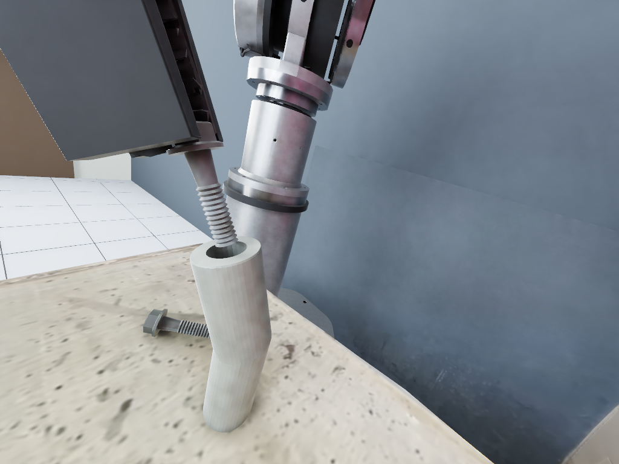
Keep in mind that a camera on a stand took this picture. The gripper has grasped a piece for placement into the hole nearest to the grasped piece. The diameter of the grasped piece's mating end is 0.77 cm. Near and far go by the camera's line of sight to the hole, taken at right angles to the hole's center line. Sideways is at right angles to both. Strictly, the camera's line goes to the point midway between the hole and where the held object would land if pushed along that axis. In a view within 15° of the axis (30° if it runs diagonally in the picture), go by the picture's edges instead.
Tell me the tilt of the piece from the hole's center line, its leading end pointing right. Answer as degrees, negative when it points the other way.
+6.9
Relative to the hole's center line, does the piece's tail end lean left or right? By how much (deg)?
6.9 degrees left
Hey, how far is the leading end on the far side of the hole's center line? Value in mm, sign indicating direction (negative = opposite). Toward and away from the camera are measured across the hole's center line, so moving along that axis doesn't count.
0
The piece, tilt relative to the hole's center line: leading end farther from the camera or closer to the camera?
closer
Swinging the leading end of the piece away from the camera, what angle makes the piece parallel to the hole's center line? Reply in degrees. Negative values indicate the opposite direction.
+4.0
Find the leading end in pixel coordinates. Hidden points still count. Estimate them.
(226, 242)
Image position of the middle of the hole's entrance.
(227, 249)
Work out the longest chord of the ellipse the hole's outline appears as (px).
42
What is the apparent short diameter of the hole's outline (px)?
16
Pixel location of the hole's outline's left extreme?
(205, 253)
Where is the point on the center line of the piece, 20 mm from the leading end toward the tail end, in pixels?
(208, 184)
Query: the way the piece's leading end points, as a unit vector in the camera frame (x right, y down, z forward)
[0.16, 0.92, 0.36]
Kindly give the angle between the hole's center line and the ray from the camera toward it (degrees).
65.6
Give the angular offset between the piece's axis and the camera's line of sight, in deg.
71.4
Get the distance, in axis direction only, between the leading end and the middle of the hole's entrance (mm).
3
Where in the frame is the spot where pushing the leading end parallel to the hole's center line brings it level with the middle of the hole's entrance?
(228, 248)
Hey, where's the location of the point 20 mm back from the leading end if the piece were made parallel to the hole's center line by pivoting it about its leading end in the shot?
(216, 184)
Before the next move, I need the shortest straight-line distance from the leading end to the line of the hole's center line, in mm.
0
